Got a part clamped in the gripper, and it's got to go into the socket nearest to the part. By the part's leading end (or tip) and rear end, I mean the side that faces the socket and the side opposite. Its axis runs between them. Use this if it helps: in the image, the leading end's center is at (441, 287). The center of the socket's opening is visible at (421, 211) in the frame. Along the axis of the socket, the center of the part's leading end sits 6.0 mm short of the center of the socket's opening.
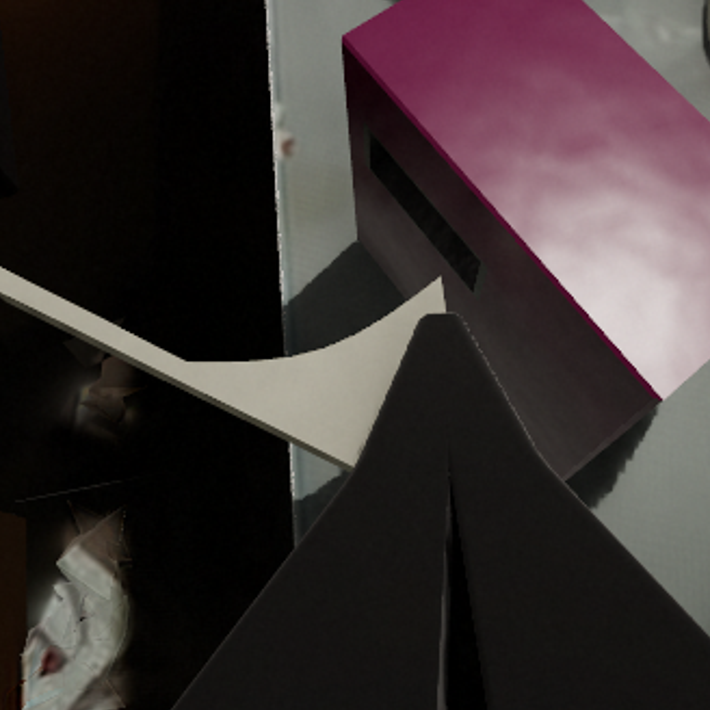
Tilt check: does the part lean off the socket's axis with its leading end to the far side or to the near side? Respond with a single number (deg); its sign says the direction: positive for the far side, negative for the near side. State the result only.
6

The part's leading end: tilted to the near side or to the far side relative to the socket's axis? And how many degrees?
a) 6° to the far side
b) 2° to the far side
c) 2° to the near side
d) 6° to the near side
a

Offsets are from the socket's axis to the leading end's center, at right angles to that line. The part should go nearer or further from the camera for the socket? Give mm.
Further, 7.8 mm.

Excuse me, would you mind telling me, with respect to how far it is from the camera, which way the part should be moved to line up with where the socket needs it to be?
Farther from the camera

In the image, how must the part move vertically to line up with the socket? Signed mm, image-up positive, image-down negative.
+10.4 mm

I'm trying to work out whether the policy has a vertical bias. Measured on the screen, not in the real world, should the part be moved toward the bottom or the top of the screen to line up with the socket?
Top

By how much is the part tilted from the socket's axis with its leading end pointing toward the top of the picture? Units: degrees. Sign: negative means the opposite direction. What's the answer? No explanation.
26
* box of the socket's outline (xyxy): [368, 129, 480, 292]
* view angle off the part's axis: 73°
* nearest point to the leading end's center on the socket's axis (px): (388, 234)
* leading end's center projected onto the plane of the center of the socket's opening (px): (475, 262)
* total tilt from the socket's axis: 27°
